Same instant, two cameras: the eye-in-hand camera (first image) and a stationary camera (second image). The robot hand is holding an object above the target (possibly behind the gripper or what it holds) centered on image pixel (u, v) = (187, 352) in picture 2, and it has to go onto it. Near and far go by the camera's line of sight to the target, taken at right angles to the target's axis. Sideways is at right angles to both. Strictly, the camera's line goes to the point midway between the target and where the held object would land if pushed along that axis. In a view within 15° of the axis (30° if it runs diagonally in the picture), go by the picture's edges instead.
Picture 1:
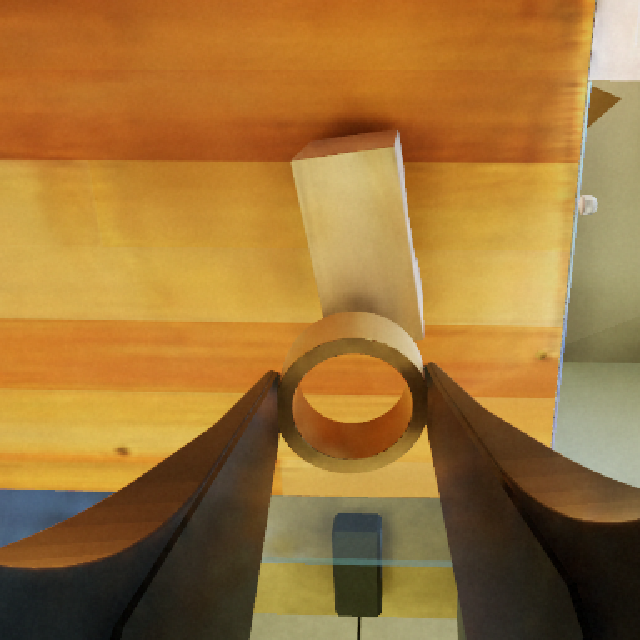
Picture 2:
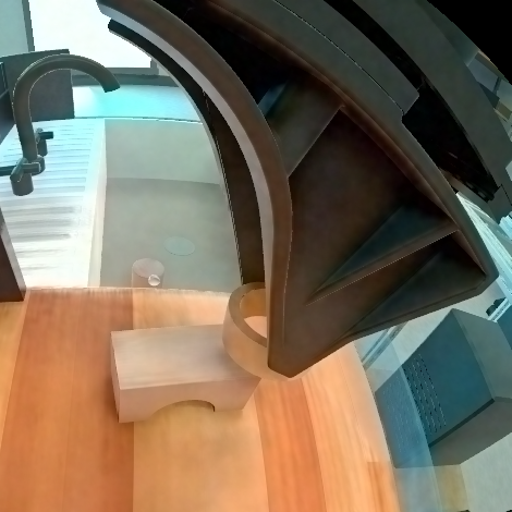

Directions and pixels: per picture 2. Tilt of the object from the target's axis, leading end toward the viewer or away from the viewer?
Toward
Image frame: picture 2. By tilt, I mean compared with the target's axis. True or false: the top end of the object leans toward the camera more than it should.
False
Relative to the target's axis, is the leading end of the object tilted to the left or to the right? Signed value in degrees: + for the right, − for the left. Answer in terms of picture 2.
5.4
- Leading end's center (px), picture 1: [353, 375]
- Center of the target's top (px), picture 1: [360, 255]
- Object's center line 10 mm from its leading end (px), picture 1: [353, 396]
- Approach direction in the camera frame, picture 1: [0.03, -0.29, 0.96]
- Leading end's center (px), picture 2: [269, 342]
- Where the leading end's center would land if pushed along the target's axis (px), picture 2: [260, 359]
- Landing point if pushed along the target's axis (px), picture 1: [357, 352]
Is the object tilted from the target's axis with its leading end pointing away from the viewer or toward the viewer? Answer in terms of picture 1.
Away
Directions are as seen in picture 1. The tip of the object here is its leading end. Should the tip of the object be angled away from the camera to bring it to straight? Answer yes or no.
no
